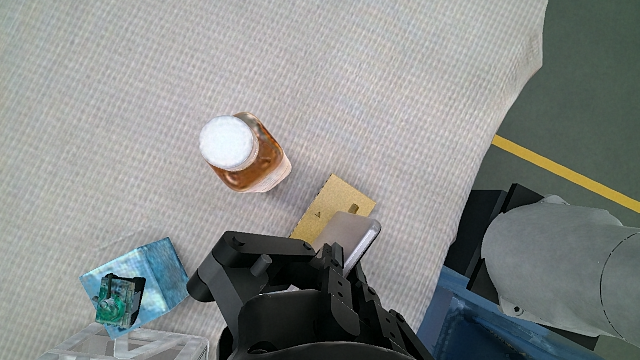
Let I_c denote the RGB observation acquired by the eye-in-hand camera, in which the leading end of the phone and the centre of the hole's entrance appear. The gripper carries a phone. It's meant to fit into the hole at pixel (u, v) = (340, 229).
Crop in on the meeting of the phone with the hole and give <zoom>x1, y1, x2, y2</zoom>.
<zoom>250, 200, 390, 340</zoom>
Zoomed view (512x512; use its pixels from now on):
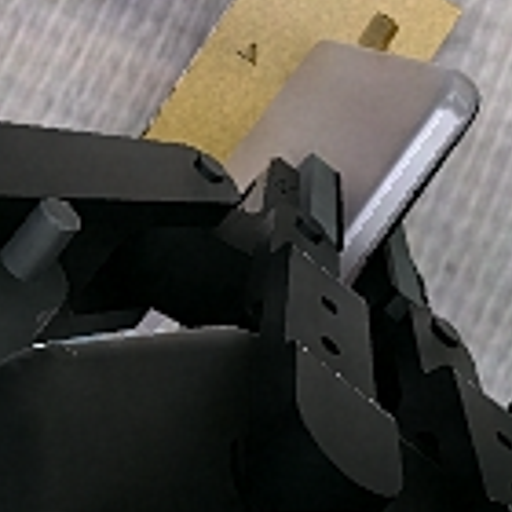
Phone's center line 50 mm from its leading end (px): (276, 156)
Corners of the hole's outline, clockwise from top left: (378, 9), (401, 25), (282, 206), (258, 190)
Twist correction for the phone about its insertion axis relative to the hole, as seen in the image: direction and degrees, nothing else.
counterclockwise 3.8°
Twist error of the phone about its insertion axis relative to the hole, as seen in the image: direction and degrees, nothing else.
clockwise 3.8°
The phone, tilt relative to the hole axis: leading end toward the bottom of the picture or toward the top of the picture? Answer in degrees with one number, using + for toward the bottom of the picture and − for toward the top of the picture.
2.5
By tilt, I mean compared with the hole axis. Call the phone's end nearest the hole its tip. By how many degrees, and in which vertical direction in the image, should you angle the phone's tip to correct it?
2.5° up
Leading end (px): (261, 133)
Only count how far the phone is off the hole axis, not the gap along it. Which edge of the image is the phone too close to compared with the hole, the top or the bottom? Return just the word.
bottom
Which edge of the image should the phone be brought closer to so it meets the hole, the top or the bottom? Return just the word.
top
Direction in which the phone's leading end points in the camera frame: [-0.08, 0.08, 0.99]
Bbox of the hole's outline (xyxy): [258, 9, 401, 206]
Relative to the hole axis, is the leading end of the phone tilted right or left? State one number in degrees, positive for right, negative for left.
-1.4
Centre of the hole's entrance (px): (330, 107)
